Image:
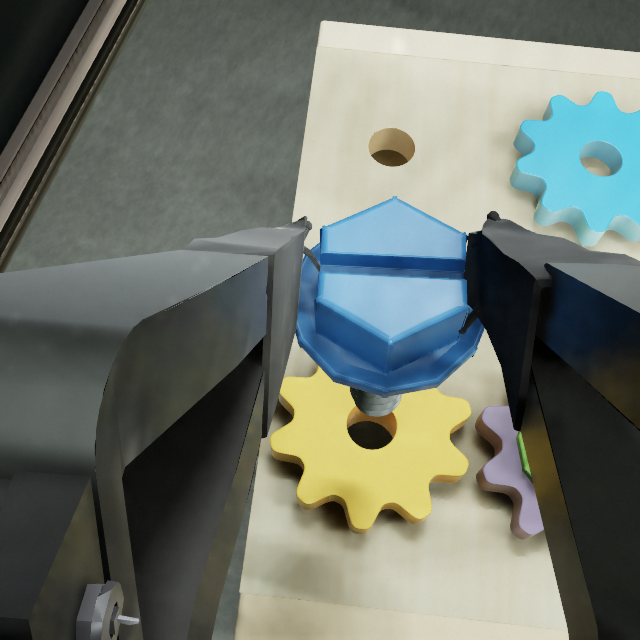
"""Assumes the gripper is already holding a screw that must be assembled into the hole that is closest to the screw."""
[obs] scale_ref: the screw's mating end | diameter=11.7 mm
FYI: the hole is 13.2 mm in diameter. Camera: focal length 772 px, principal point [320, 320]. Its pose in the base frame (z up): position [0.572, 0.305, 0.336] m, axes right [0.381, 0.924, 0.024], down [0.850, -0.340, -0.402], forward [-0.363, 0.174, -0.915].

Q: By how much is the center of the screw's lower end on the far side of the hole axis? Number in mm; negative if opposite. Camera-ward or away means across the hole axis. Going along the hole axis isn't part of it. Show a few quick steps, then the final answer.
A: Lower end at [377, 395], hole at [371, 424]
Gap along the axis ≈ 34.3 mm
Pushed straight in, it lands at [365, 435]
Its miss has a component of 12.5 px toward the camera
Scale that way ≈ 3.64 px/mm
Offset = 12.5 / 3.64 = 3.4 mm
Answer: -3.4
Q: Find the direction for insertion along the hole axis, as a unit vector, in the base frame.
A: [0.00, 0.00, -1.00]
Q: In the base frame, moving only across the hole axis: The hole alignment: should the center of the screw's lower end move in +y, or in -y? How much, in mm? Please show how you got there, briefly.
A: Move right ≈ 0.8 mm, along [0.64, 0.77, 0.00]
Move away from the camera ≈ 3.4 mm, along [-0.77, 0.64, 0.00]
y: 0.8 × 0.77 + 3.4 × 0.64 = 2.8 mm
Answer: +y, 2.8 mm
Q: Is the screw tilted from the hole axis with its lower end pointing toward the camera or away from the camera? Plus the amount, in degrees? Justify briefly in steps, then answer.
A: If it were straight, the screw would be seen about 19° from end-on
It's seen about 20° from end-on
Its tail end leans 20 - 19 = 1° away from the camera, so its lower end points toward the camera
Answer: Toward, 1°
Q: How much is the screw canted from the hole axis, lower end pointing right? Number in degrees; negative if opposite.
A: 3
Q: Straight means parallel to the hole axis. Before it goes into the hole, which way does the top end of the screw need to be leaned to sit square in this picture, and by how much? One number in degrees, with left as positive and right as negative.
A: -3°
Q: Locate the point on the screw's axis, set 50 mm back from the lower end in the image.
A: [392, 291]
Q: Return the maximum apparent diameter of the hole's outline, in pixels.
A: 51 px
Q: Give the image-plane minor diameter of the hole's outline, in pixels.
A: 48 px
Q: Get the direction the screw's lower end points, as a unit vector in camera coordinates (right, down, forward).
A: [0.02, 0.43, 0.90]
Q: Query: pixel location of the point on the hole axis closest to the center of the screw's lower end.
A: [384, 382]
